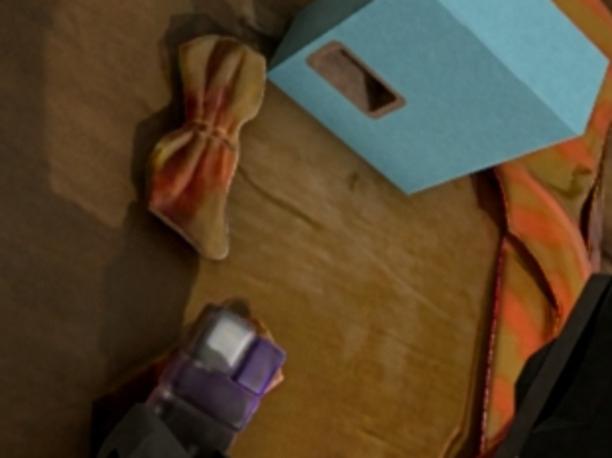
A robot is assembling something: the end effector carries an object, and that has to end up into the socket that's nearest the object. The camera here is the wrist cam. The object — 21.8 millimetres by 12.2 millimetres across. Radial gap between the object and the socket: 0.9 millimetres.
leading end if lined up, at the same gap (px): (230, 324)
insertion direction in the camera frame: [0.42, -0.82, 0.39]

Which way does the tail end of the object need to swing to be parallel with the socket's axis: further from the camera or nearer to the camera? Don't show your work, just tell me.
nearer

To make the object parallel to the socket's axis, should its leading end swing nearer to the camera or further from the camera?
further

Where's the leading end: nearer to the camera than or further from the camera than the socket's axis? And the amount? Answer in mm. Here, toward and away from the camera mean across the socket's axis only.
6.5 mm nearer

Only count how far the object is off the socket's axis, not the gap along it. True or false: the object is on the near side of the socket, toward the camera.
True

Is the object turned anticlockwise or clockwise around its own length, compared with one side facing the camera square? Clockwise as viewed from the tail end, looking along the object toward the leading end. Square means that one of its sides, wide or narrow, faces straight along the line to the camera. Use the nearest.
clockwise
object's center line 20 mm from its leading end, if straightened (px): (212, 396)
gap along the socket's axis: 82.8 mm
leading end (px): (248, 323)

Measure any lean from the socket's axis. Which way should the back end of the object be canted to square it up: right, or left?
It should be canted right.

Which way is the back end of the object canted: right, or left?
It's canted left.
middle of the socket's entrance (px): (355, 81)
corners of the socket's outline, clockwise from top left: (311, 64), (339, 46), (399, 99), (369, 114)

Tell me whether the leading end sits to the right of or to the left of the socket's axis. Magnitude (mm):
3.8 mm right

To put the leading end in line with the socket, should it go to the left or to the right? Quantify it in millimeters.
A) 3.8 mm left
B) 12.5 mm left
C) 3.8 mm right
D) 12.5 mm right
A
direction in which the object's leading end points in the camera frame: [0.52, -0.84, 0.12]
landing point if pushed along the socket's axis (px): (373, 74)
